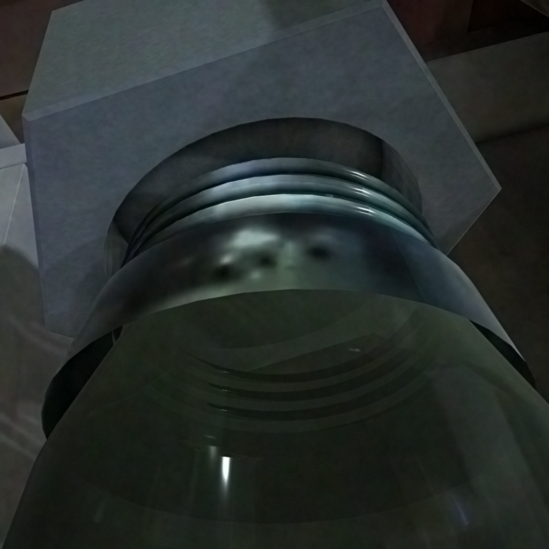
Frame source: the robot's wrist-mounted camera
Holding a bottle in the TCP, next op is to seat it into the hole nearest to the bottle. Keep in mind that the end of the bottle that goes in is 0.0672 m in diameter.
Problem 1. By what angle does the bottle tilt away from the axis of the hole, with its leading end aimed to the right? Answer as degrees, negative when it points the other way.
9.9
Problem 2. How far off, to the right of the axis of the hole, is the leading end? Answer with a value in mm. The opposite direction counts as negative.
0
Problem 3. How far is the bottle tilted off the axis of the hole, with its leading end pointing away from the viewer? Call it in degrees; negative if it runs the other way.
8.0
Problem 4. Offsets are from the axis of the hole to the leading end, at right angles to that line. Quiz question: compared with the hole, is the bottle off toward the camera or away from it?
Toward it
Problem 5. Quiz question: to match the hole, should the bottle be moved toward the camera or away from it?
Away from it
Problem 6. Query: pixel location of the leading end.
(281, 293)
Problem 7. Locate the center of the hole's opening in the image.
(271, 262)
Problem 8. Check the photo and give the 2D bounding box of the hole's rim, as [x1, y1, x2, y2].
[103, 118, 422, 348]
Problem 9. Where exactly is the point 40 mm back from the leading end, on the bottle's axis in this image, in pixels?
(291, 504)
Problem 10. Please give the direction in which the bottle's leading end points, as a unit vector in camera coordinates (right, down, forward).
[-0.02, -0.69, 0.72]
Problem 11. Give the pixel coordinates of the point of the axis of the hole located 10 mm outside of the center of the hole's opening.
(281, 298)
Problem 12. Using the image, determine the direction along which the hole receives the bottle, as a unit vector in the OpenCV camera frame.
[-0.22, -0.75, 0.63]
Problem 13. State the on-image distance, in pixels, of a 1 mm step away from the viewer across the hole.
3.0
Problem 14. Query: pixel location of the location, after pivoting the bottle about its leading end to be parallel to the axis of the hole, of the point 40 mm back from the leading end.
(344, 505)
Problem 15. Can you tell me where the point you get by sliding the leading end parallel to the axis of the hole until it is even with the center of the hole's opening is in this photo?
(272, 260)
